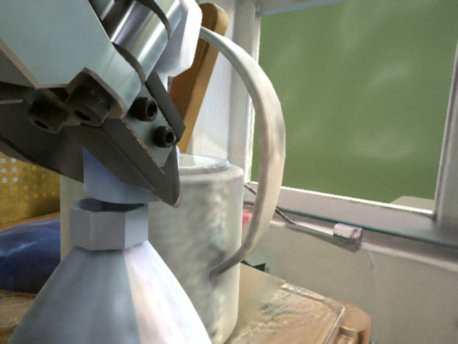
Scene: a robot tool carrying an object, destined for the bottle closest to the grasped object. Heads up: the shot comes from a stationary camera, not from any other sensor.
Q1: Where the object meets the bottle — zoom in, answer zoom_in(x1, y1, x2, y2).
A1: zoom_in(50, 130, 240, 320)
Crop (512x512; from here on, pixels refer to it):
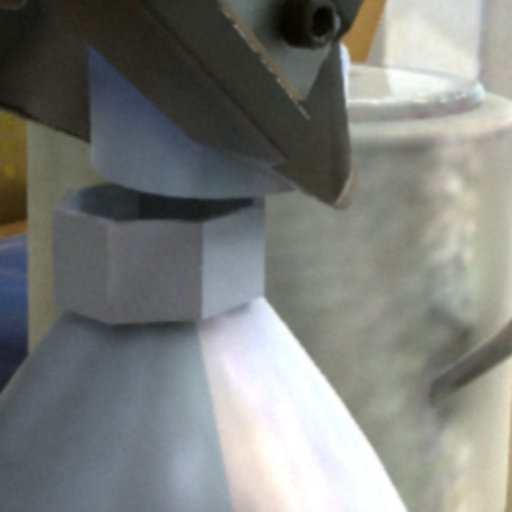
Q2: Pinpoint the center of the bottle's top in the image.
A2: (165, 198)
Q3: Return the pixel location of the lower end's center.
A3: (222, 155)
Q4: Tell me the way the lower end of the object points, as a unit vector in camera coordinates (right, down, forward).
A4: [-0.09, 0.96, 0.26]
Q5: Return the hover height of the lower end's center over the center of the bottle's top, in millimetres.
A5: 5.3
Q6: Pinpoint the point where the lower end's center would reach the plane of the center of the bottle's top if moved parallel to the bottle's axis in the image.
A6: (222, 193)
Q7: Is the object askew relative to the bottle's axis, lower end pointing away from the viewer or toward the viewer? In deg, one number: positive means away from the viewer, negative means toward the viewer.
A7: 7
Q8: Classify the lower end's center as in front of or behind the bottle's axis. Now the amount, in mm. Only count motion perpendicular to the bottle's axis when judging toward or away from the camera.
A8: 1.9 mm behind
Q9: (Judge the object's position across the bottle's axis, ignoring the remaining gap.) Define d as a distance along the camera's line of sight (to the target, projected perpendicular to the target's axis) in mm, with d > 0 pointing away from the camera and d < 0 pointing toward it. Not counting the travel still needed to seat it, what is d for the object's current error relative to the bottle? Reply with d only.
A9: 1.9
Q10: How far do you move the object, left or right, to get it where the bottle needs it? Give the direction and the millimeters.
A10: 7.1 mm left
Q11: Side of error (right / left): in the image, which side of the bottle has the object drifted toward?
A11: Right
